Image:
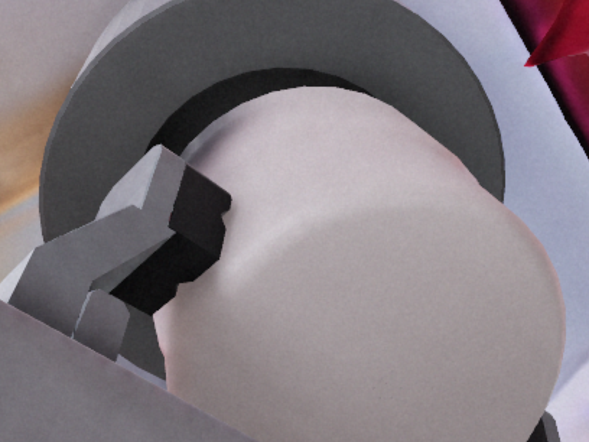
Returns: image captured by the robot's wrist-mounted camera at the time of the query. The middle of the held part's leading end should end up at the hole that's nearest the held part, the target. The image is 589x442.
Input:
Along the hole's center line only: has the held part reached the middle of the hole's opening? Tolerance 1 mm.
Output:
no
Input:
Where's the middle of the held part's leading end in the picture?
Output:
(308, 238)
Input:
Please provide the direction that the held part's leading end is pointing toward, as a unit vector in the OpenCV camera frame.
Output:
[-0.24, -0.28, 0.93]
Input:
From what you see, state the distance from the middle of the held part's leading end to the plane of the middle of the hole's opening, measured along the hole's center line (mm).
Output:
19.2 mm
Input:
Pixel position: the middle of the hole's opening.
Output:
(282, 210)
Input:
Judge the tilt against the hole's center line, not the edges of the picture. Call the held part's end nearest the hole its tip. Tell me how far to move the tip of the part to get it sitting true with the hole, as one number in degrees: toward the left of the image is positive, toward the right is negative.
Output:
-6°
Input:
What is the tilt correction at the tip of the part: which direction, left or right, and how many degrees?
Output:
Right, 6°
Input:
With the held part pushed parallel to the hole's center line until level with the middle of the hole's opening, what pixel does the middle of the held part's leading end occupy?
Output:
(298, 201)
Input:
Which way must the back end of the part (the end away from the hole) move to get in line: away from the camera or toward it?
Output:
Away from the camera
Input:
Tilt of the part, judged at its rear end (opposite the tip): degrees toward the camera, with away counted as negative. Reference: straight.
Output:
2°
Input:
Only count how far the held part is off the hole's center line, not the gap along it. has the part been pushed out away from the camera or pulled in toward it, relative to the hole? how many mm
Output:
pulled in toward the camera, 1.3 mm
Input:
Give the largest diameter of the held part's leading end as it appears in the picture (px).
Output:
312 px
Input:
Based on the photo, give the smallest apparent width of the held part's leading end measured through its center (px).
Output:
276 px
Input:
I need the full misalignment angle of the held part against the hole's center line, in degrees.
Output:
6 degrees
